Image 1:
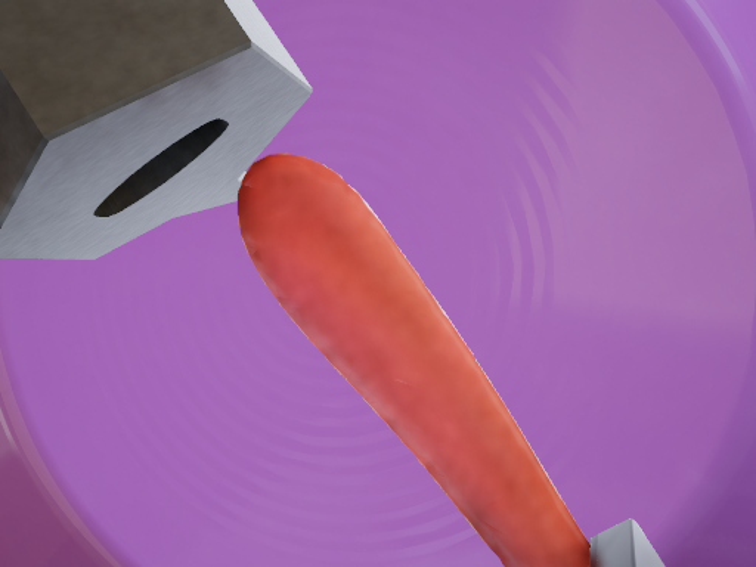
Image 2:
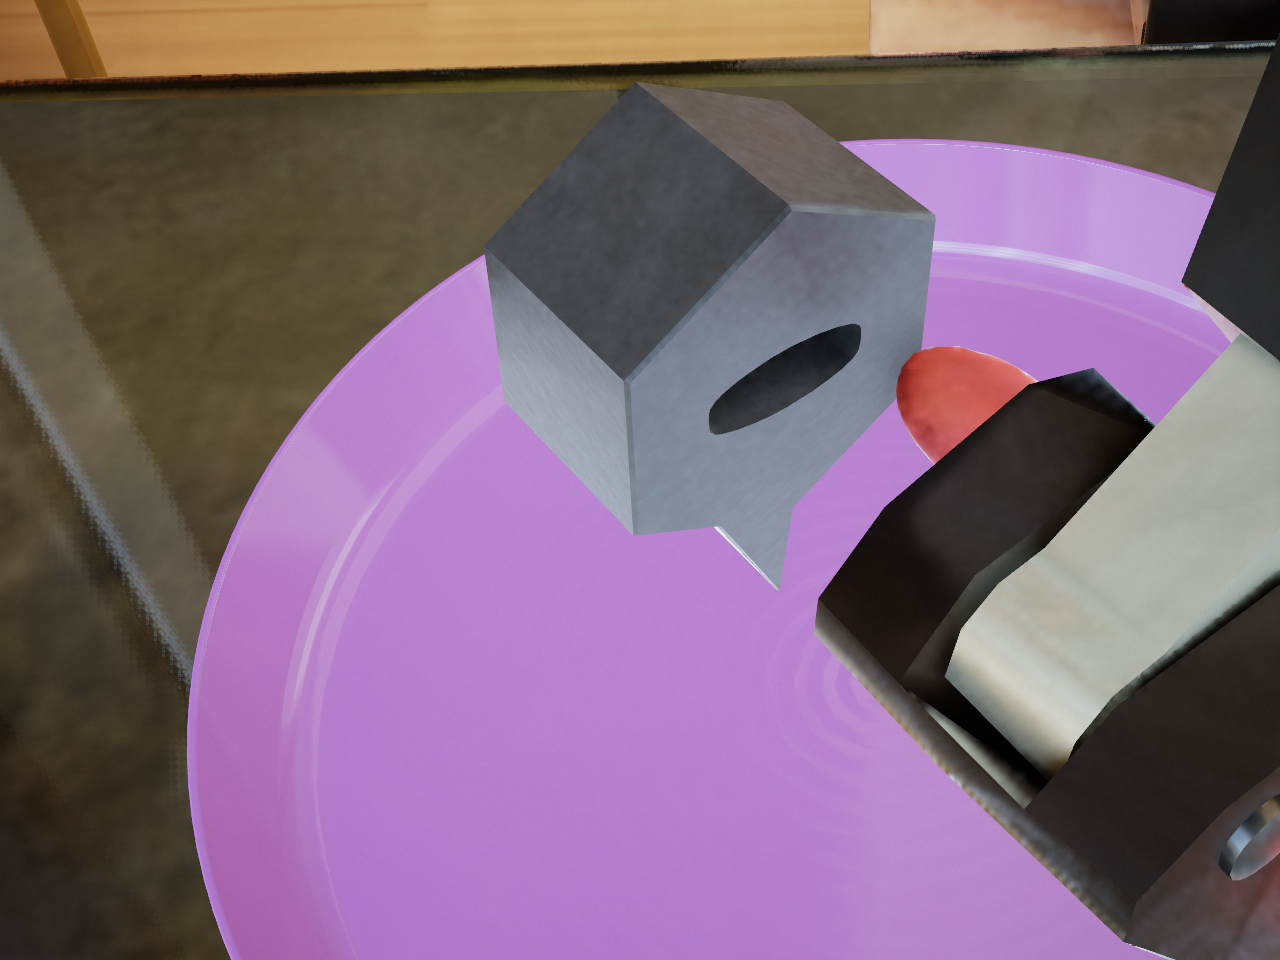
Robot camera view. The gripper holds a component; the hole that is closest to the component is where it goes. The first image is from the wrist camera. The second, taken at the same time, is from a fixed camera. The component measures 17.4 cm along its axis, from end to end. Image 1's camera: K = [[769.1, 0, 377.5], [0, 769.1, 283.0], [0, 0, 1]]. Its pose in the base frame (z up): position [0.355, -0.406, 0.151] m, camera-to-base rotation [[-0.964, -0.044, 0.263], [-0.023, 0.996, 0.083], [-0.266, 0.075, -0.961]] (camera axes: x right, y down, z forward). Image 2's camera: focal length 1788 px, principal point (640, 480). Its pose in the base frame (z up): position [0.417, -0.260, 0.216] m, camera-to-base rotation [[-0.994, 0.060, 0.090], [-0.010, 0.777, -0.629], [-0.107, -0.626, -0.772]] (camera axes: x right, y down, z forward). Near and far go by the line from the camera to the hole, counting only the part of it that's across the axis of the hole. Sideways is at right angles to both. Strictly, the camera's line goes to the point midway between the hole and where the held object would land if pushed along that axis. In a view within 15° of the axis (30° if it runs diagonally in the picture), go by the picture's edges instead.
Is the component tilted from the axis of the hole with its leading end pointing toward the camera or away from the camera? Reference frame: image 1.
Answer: toward
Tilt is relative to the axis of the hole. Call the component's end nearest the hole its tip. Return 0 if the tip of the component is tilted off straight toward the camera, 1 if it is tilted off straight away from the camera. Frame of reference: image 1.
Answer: 0
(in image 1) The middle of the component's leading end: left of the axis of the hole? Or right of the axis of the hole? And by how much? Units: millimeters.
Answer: right, 12.3 mm
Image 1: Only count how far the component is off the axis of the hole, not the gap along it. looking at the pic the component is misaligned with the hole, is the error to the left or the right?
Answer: to the right
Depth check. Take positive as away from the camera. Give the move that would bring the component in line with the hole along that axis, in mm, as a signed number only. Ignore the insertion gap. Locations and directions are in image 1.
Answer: +6.4
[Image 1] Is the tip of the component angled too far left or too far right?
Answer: Too far left
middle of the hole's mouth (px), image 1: (161, 169)
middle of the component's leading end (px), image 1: (256, 160)
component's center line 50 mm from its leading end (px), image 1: (456, 447)
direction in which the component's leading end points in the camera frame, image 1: [-0.57, -0.82, -0.01]
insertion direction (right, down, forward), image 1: [-0.55, -0.83, 0.09]
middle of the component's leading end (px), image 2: (914, 355)
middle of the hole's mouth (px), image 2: (786, 379)
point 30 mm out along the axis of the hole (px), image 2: (946, 520)
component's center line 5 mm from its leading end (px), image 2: (940, 379)
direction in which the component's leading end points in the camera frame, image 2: [-0.58, -0.65, 0.48]
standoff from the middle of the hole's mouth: 8.7 mm
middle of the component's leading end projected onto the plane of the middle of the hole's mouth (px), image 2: (869, 317)
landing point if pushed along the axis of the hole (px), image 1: (223, 111)
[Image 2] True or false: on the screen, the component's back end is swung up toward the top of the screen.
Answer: False
